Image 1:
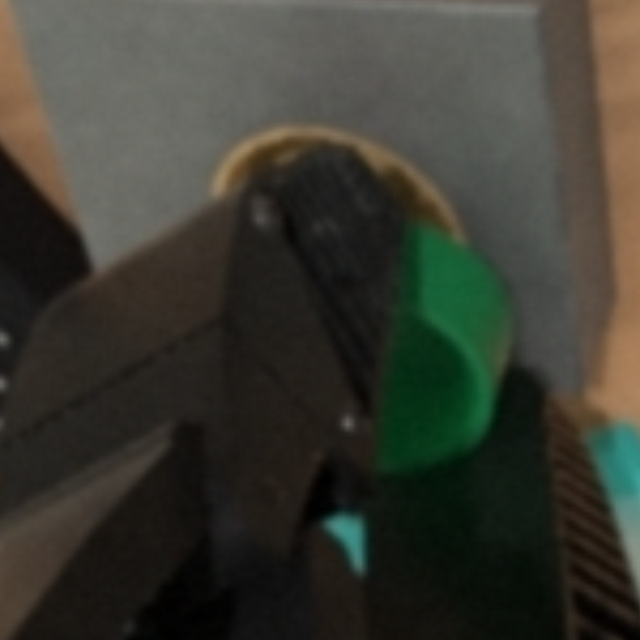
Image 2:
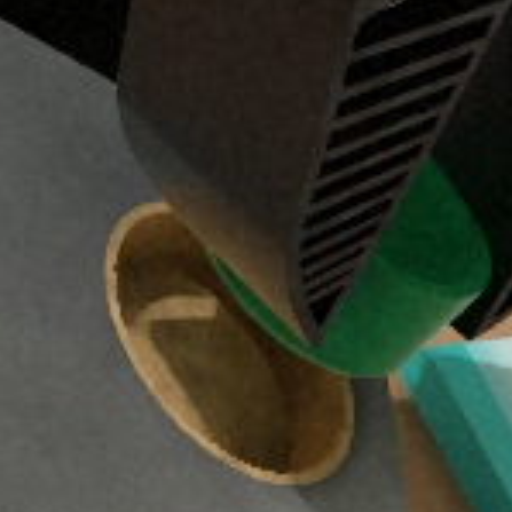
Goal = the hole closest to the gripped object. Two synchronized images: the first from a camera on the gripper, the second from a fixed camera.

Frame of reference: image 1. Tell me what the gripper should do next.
Tilt the gripped object's tail end 4° to the left and 5° further from the camera, pivoting on its leading end. Move the gripped object 11 mm to the left and 1 mm nearer to the camera. Then slide it straight in.
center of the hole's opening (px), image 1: [337, 237]
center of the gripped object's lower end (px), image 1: [397, 305]
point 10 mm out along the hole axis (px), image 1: [309, 288]
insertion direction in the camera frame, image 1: [0.37, -0.54, 0.76]
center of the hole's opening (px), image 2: [233, 337]
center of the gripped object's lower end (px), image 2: [298, 274]
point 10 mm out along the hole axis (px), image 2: [295, 287]
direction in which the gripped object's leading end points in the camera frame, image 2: [-0.60, 0.68, 0.42]
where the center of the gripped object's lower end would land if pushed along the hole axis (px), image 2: [270, 297]
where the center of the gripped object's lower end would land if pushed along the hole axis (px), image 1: [408, 280]
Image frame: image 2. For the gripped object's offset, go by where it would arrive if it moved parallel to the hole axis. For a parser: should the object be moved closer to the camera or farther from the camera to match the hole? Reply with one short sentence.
It should be moved closer to the camera.
